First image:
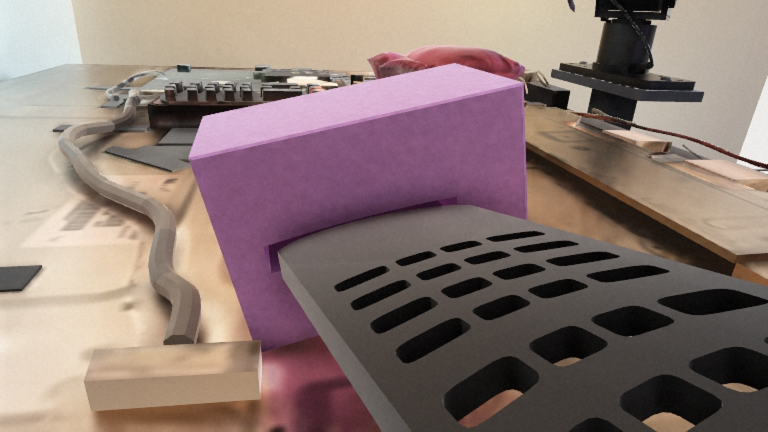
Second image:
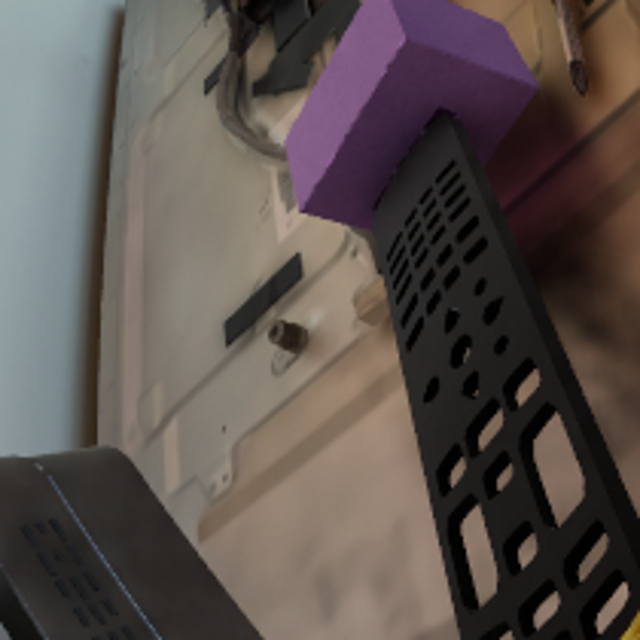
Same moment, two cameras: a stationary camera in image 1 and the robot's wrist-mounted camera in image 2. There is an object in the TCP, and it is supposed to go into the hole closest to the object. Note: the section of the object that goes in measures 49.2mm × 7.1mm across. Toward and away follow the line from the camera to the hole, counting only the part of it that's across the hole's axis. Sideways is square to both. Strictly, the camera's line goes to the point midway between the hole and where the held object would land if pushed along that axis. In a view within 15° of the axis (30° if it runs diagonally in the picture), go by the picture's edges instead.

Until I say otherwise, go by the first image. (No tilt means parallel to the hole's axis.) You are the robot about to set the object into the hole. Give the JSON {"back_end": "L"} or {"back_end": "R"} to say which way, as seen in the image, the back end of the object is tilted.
{"back_end": "R"}

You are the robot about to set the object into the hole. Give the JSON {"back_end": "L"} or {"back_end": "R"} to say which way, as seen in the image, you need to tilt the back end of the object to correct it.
{"back_end": "L"}

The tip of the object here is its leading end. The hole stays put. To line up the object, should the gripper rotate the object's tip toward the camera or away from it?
Rotate the tip 8° toward the camera.

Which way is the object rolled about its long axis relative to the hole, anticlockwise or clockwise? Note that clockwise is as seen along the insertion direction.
clockwise

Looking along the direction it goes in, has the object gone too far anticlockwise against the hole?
No

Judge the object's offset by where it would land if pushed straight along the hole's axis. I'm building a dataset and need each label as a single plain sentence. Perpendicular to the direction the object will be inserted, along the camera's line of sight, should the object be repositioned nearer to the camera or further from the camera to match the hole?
It should be repositioned further from the camera.

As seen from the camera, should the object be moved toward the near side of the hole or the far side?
far

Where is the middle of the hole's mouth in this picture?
(365, 232)

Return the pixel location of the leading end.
(370, 231)

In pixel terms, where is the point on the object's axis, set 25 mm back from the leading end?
(414, 255)

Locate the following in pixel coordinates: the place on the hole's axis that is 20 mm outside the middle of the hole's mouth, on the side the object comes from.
(386, 270)

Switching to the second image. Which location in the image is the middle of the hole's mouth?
(411, 163)

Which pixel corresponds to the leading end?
(411, 164)

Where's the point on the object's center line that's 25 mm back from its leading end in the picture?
(421, 196)

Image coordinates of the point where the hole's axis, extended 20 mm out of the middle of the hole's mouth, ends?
(424, 199)

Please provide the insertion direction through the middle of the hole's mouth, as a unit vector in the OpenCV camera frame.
[-0.24, -0.63, 0.74]

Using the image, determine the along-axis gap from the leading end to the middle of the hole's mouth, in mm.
2.3

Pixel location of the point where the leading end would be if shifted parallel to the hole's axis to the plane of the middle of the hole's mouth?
(410, 160)

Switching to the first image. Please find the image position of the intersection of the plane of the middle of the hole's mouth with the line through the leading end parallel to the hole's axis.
(368, 227)

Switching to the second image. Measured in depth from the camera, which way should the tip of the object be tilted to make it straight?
Toward the camera

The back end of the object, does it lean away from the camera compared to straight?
No
